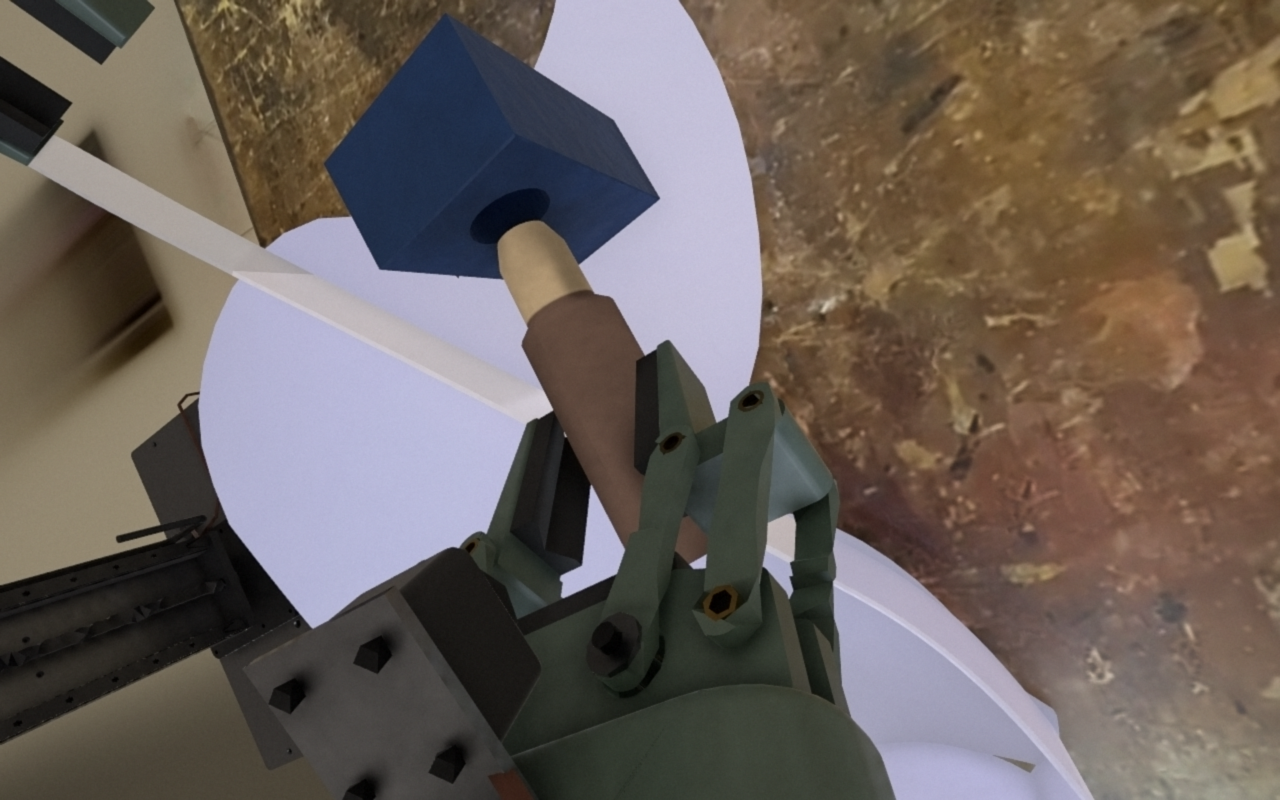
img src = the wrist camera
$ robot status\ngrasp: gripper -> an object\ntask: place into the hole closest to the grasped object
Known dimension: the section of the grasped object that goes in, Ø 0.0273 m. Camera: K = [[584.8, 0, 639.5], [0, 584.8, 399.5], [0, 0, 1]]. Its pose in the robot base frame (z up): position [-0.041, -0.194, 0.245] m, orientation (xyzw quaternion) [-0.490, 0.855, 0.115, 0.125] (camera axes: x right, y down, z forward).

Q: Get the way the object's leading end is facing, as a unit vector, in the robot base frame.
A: [1.00, -0.01, -0.02]
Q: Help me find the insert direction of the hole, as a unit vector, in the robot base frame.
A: [1.00, 0.00, 0.00]
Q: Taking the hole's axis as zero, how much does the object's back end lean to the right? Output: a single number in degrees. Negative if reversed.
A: -1
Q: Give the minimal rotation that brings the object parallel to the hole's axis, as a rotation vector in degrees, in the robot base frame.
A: [0, -1, 1]
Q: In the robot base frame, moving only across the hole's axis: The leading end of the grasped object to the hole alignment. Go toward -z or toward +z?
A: +z
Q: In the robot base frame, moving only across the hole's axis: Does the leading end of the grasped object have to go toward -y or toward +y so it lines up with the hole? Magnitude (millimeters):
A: 3.2 mm -y
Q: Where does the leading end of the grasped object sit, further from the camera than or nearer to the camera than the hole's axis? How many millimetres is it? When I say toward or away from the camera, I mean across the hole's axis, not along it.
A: 9.2 mm further
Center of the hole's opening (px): (510, 217)
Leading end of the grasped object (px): (520, 234)
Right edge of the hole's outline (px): (549, 196)
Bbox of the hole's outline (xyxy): [469, 188, 550, 244]
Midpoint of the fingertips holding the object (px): (614, 408)
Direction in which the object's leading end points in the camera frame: [-0.47, -0.87, 0.12]
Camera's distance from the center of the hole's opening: 20.1 cm
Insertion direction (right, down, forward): [-0.49, -0.87, 0.10]
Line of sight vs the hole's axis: 63 degrees
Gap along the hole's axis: 2.5 mm
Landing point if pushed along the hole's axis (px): (517, 228)
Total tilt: 1 degree
